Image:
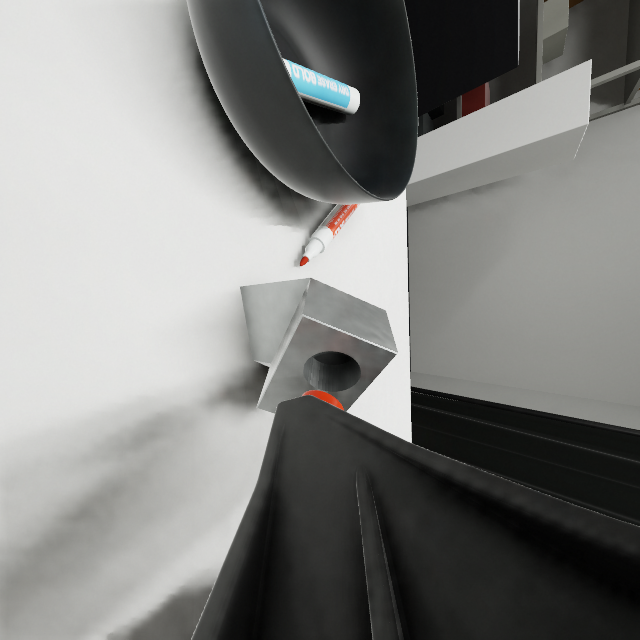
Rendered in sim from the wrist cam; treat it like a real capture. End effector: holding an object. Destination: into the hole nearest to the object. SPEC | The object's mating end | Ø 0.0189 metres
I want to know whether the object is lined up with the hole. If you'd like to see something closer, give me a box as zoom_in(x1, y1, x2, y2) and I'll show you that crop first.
zoom_in(240, 310, 380, 450)
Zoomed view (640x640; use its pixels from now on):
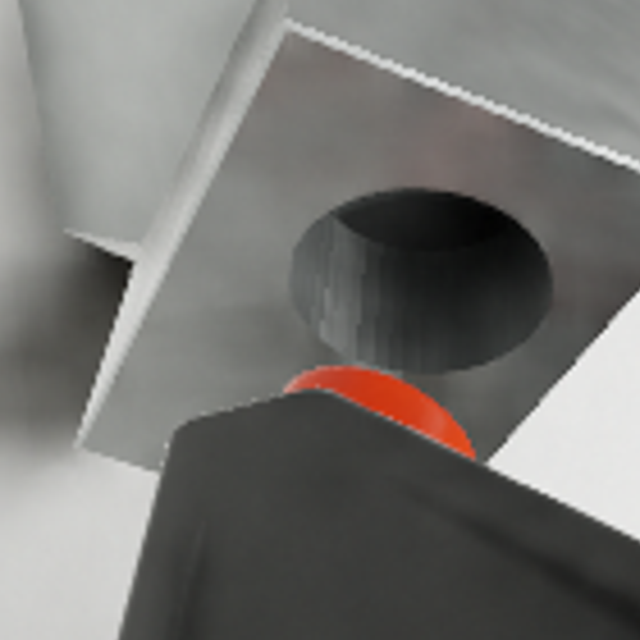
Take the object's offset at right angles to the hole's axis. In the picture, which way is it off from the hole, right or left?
left
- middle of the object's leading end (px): [378, 438]
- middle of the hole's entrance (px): [419, 287]
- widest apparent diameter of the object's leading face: 213 px
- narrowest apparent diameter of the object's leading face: 121 px
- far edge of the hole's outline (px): [413, 373]
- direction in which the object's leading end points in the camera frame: [0.36, -0.53, 0.77]
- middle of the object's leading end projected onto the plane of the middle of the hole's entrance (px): [389, 275]
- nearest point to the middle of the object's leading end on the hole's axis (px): [412, 451]
